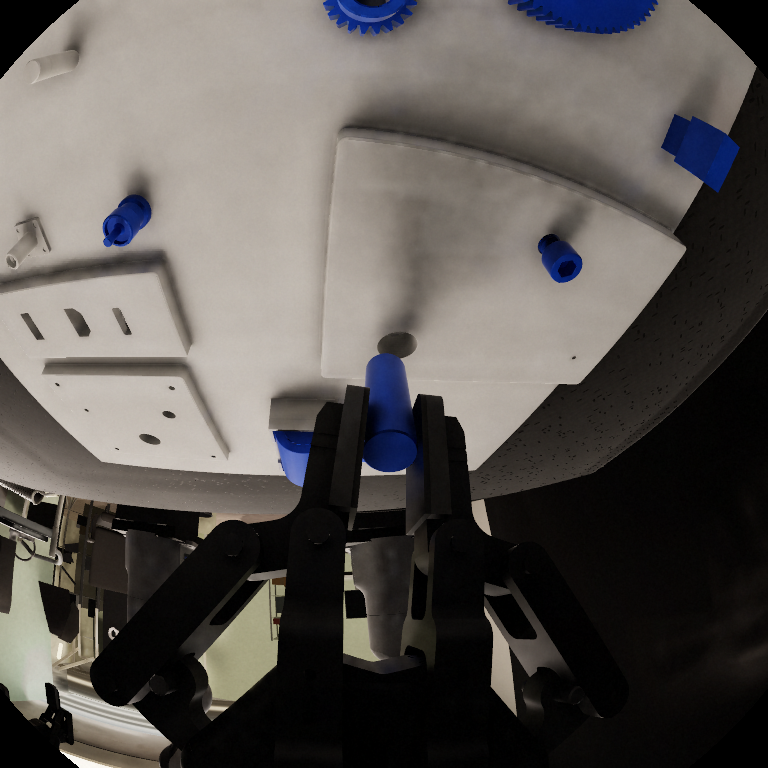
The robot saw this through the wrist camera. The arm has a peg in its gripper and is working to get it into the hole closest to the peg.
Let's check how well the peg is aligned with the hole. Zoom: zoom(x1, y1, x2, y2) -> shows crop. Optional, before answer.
zoom(240, 220, 520, 500)
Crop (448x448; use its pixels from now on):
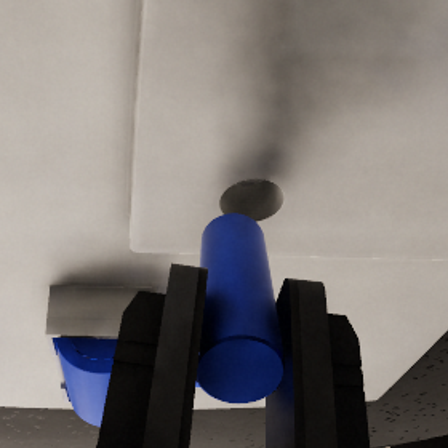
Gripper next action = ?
Tilt the peg's rear end 26 degrees away from the viewer, pivoting on its leading end. Move the peg 6 mm to the right. Then push it straight in.
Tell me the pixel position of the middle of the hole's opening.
(252, 201)
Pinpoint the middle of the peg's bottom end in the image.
(232, 241)
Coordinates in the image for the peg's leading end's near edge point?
(228, 212)
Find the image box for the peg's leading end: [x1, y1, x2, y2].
[201, 212, 264, 268]
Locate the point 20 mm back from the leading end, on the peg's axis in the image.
(235, 283)
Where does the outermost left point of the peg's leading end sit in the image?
(201, 245)
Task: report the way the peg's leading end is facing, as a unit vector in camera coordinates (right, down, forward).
[-0.02, -0.49, 0.87]
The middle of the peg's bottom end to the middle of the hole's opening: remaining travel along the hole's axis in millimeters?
12 mm
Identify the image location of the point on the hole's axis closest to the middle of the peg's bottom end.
(257, 237)
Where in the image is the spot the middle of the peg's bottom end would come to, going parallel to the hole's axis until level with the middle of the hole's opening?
(228, 205)
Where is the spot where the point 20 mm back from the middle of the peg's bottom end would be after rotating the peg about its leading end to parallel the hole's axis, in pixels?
(241, 311)
